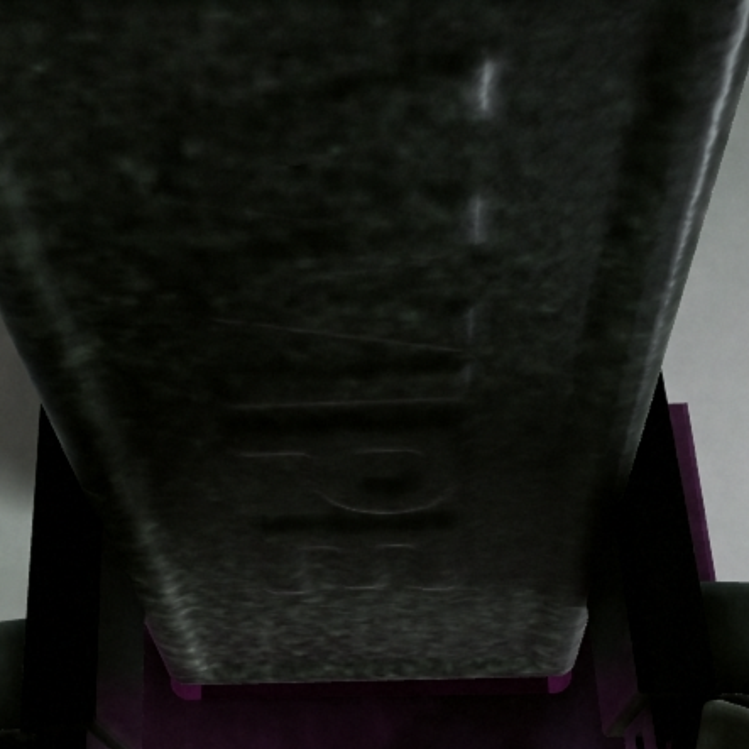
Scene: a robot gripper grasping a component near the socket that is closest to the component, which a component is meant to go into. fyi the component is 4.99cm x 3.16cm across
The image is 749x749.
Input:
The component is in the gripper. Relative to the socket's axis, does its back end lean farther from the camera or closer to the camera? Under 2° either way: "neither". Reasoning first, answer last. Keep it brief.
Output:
Leading end at [367, 569]
50 mm back along its center line: [350, 343]
If it were straight, that would be at [352, 382]
The difference has a component of 39.6 px farther from the camera
At about 9.15 px/mm, that's 39.6 / 9.15 = 4.3 mm
Its back end leans asin(4.3 / 50) = 5° that way, so its leading end points closer to the camera
Answer: farther
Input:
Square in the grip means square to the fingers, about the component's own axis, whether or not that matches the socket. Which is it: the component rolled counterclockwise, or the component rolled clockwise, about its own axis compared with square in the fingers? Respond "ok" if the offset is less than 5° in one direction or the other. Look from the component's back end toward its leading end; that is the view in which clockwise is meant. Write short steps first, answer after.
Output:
Across its leading end, its midline runs from [179, 574] to [559, 563]
Square in the fingers, that would run from [179, 579] to [559, 559]
So it's rolled about 1° clockwise
Answer: ok
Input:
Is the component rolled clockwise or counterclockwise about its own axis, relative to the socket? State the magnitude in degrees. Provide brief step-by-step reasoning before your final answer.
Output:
Across its leading end, its midline runs from [179, 574] to [559, 563]
Matched to the socket, that would run from [179, 574] to [559, 564]
So it's rolled about 0°
Answer: 0°
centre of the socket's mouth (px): [367, 574]
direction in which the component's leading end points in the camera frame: [0.07, 0.54, 0.84]
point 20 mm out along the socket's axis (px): [361, 515]
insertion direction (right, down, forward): [0.07, 0.47, 0.88]
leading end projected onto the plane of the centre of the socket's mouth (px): [368, 575]
